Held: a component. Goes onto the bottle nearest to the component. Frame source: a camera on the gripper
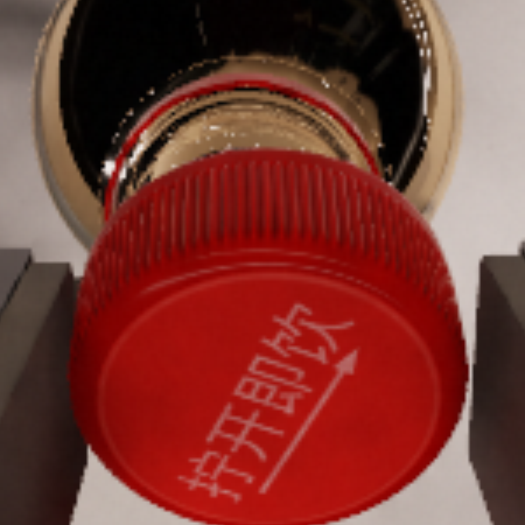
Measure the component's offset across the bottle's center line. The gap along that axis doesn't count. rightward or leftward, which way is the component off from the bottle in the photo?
rightward
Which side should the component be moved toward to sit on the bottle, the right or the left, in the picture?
left
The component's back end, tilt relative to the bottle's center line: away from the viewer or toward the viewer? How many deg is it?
away, 16°
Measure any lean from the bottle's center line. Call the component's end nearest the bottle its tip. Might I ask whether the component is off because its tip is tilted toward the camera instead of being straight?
Yes
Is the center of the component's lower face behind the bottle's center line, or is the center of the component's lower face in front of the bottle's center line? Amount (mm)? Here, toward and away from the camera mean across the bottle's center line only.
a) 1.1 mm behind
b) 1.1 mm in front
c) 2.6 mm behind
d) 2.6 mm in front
d
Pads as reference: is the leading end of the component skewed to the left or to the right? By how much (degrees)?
0°
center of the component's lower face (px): (265, 304)
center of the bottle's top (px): (244, 258)
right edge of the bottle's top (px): (374, 258)
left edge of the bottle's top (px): (114, 258)
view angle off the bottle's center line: 20°
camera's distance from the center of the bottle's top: 11.0 cm
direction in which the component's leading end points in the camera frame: [-0.01, -0.62, 0.78]
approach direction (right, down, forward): [0.00, -0.39, 0.92]
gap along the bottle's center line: 18.2 mm
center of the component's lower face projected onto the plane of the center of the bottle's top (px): (264, 232)
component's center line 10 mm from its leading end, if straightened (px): (267, 356)
